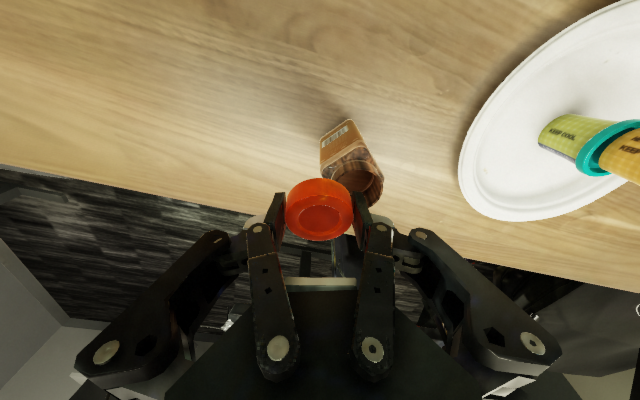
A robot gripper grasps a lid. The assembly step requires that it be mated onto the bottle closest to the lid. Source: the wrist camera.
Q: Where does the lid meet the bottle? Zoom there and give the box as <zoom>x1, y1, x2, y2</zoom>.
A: <zoom>230, 100, 440, 310</zoom>
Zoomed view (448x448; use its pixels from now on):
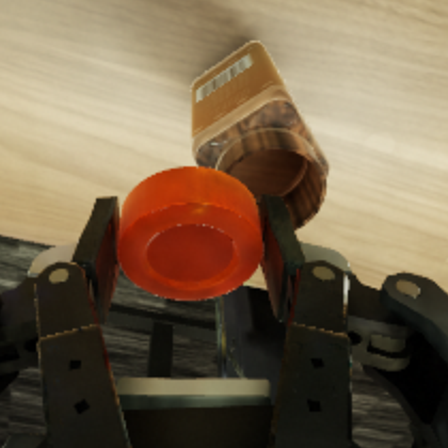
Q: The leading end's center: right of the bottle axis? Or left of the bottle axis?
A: left
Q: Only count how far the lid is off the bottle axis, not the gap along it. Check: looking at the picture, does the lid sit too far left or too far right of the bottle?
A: Too far left
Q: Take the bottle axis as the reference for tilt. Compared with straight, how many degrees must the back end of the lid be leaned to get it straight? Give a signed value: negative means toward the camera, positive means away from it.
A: -8°
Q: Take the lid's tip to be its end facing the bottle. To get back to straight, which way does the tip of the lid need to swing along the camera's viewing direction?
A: Away from the camera
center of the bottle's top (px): (271, 194)
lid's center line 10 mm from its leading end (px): (190, 243)
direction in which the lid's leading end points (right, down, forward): [-0.03, -0.68, 0.73]
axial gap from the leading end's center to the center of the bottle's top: 10.4 mm
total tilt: 8 degrees
